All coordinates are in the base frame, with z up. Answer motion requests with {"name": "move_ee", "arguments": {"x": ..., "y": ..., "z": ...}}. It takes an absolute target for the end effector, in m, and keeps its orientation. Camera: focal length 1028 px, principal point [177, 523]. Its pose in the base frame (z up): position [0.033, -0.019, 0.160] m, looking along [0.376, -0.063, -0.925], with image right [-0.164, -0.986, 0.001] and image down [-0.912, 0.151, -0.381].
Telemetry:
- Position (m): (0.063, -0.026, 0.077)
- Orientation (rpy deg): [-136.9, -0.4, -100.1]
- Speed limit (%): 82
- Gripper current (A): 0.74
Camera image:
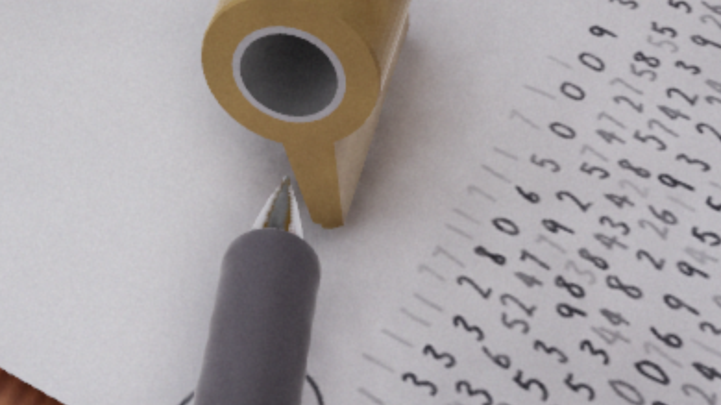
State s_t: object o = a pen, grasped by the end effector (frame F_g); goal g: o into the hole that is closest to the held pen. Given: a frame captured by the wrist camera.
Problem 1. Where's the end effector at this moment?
(0.063, -0.026, 0.077)
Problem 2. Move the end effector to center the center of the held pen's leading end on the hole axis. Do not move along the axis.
{"name": "move_ee", "arguments": {"x": 0.065, "y": -0.023, "z": 0.084}}
